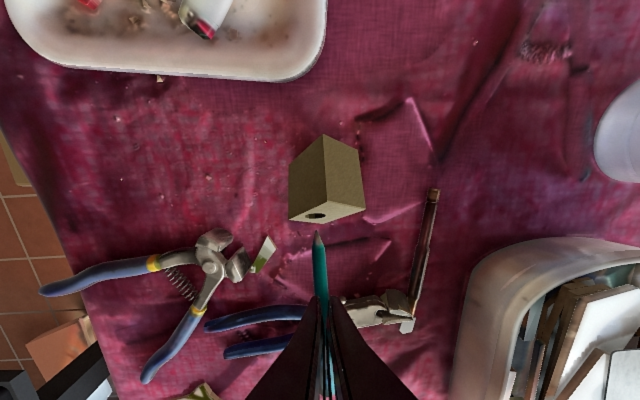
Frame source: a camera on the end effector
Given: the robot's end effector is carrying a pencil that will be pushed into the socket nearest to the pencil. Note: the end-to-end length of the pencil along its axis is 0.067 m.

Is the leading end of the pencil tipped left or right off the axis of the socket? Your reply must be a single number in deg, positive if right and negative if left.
-1
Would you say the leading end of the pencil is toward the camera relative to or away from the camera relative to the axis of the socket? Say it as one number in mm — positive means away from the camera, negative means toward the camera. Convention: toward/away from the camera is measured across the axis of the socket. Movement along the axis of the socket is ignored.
-8
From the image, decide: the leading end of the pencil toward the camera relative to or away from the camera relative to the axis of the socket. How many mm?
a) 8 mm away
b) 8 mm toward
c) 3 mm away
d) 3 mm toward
b
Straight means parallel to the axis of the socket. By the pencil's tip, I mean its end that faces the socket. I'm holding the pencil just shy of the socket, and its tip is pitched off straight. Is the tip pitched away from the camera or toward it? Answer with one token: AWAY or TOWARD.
TOWARD
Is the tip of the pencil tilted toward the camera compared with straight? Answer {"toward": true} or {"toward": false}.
{"toward": true}
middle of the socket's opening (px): x=315, y=216
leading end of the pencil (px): x=316, y=230
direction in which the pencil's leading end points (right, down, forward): [-0.07, -0.95, 0.29]
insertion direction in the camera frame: [-0.05, -0.94, 0.34]
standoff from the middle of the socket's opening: 10 mm
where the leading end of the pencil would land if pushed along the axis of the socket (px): x=315, y=212
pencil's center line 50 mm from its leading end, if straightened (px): x=321, y=345
